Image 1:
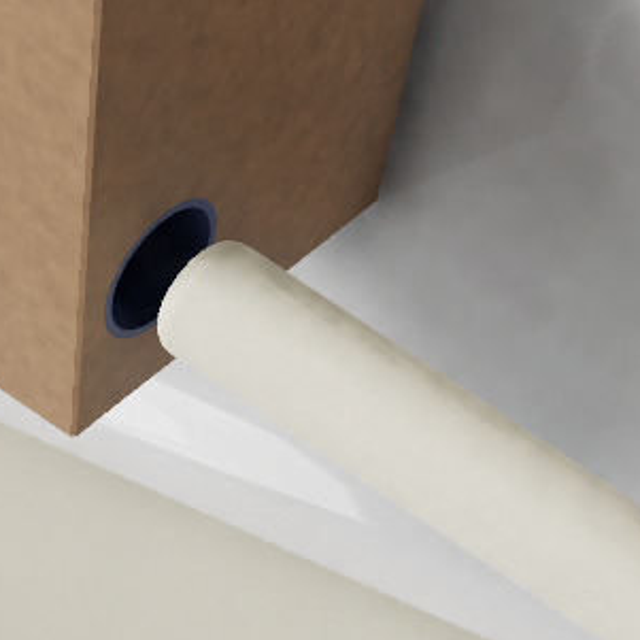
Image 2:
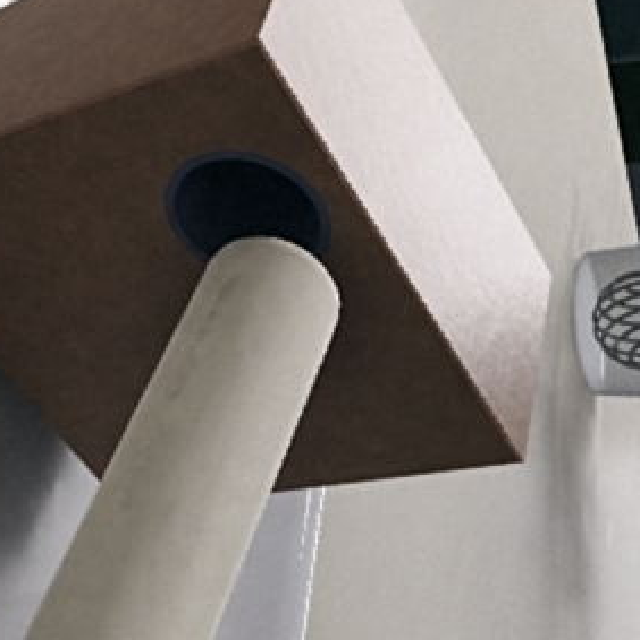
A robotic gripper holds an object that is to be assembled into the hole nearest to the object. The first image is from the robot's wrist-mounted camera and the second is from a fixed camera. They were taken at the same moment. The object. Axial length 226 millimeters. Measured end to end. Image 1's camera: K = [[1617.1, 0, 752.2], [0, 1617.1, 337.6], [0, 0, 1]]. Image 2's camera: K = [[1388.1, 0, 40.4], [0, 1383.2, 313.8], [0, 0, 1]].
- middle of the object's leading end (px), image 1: (189, 286)
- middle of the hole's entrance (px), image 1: (162, 269)
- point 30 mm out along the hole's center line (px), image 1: (382, 414)
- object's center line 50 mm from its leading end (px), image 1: (577, 543)
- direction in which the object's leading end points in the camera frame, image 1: [-0.84, -0.55, 0.04]
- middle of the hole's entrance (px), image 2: (246, 218)
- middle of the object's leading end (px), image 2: (278, 279)
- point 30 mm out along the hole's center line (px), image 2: (169, 437)
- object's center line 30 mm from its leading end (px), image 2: (179, 501)
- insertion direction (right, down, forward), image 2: [0.33, -0.71, 0.62]
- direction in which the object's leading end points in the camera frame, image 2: [0.40, -0.68, 0.62]
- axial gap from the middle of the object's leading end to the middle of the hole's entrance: 6 mm
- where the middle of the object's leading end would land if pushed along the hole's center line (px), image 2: (290, 239)
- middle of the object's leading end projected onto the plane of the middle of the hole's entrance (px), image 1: (145, 256)

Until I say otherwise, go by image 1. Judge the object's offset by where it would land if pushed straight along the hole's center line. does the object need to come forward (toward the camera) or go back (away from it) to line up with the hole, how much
back, 5 mm

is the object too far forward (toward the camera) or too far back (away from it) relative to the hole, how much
too far forward, 5 mm

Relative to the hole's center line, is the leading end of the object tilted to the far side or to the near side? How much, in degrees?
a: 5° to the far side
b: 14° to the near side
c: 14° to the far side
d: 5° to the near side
d

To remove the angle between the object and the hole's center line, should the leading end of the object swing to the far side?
yes
